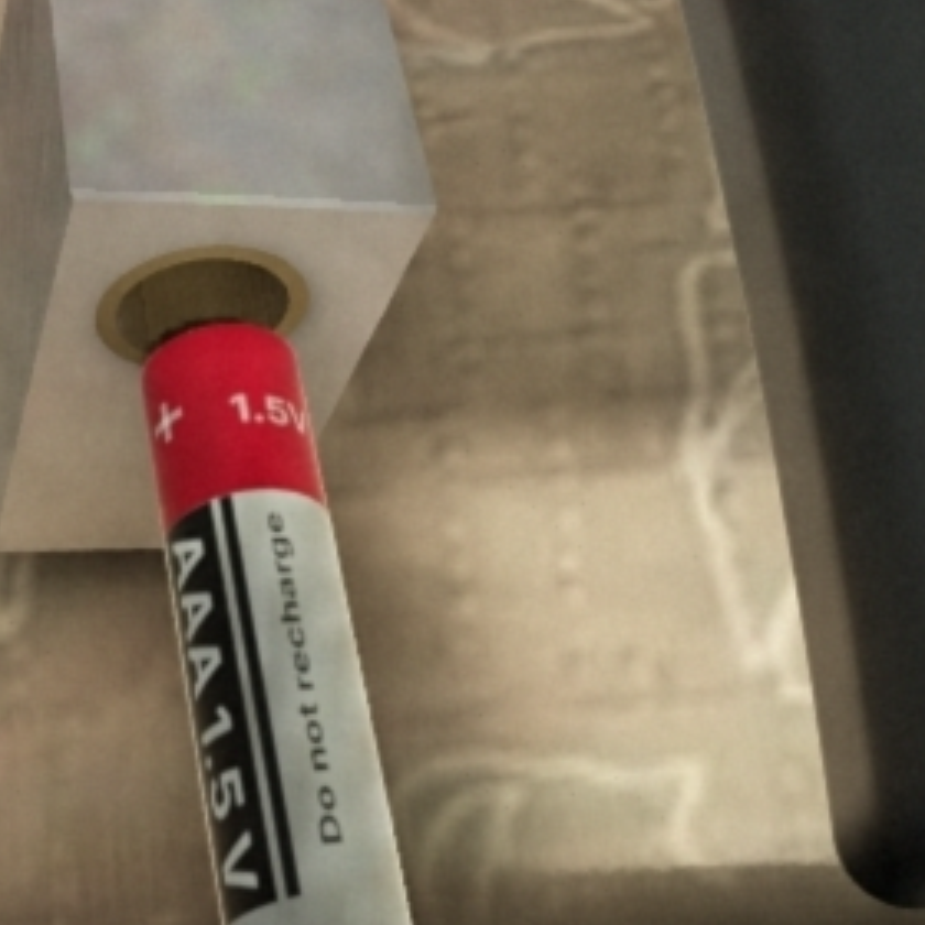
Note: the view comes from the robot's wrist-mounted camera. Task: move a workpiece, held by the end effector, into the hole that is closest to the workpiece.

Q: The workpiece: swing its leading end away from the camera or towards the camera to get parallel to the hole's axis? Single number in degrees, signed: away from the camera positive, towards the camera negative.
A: -4

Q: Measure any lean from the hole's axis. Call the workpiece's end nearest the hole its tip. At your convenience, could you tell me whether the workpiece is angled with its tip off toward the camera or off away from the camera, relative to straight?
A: Away

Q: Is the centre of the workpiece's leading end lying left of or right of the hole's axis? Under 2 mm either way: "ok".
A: ok

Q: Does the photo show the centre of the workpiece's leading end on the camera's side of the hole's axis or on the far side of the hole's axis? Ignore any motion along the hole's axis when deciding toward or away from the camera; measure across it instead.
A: far side

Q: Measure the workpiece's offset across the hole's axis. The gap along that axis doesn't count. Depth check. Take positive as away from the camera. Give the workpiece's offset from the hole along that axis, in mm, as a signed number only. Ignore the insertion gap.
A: +2

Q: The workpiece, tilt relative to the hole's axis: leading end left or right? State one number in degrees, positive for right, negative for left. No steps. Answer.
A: -1

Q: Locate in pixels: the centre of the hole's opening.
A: (202,311)

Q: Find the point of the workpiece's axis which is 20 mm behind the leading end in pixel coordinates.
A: (262,619)

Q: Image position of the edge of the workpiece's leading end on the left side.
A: (139,366)

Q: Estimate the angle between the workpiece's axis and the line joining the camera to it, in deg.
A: 53

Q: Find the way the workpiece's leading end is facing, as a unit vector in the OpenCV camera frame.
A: [-0.16, -0.90, 0.41]

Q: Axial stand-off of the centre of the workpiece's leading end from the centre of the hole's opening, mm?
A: 2 mm

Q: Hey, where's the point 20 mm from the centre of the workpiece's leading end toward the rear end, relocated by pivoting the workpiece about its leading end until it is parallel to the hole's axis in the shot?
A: (258,629)

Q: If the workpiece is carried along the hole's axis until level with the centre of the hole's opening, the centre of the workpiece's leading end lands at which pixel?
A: (211,331)
